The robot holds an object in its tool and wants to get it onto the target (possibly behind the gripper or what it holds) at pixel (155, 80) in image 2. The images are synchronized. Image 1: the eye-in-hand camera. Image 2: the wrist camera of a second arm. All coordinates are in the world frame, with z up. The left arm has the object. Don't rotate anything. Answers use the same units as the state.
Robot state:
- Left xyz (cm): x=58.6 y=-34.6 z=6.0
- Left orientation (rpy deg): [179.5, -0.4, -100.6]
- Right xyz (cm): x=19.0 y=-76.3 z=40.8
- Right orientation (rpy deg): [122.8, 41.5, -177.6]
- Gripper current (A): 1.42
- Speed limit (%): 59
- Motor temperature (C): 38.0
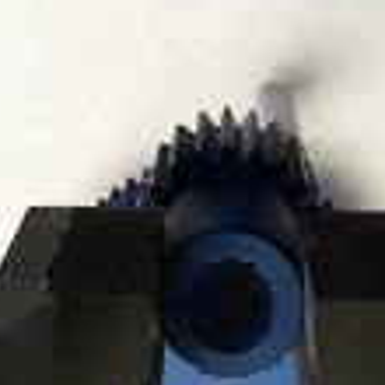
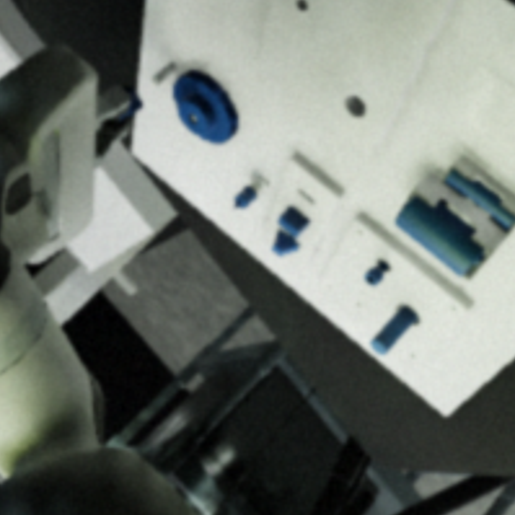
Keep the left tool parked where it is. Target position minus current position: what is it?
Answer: x=0.0 y=0.0 z=0.0

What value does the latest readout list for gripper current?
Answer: 1.42 A
